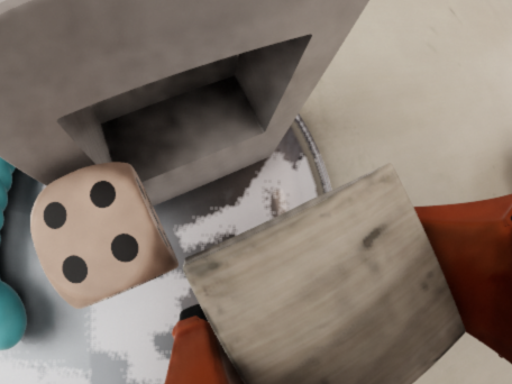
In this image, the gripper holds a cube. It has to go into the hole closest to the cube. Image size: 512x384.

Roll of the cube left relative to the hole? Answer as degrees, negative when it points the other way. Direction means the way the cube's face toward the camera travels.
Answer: -1.5

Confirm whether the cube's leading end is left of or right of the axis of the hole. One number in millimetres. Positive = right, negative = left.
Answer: 7

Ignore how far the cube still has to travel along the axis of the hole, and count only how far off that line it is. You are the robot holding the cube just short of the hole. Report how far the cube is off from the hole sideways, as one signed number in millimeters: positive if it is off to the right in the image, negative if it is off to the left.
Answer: +7 mm

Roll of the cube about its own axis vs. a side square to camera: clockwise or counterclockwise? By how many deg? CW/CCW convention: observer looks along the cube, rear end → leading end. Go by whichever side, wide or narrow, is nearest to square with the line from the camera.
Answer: clockwise, 15.3°

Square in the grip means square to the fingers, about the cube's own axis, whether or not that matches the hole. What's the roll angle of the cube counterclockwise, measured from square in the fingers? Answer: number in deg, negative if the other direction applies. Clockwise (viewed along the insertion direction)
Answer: -0.9

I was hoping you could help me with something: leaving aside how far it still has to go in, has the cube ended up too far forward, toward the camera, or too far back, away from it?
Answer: back

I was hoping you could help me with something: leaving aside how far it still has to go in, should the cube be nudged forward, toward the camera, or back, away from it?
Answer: forward

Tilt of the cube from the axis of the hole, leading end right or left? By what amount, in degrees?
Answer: right, 1.4°

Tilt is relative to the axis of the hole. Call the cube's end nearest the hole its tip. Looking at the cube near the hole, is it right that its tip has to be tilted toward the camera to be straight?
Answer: No

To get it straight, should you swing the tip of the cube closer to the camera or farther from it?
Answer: farther
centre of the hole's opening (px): [194, 128]
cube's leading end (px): [269, 222]
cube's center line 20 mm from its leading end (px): [303, 289]
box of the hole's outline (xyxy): [55, 33, 313, 190]
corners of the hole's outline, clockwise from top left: [55, 119], [313, 33], [264, 132], [122, 190]
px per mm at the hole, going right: 4.1
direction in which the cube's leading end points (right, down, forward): [-0.43, -0.87, 0.24]
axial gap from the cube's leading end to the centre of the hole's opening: 28 mm
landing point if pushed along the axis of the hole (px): [223, 129]
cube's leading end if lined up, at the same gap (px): [244, 234]
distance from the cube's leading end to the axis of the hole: 12 mm
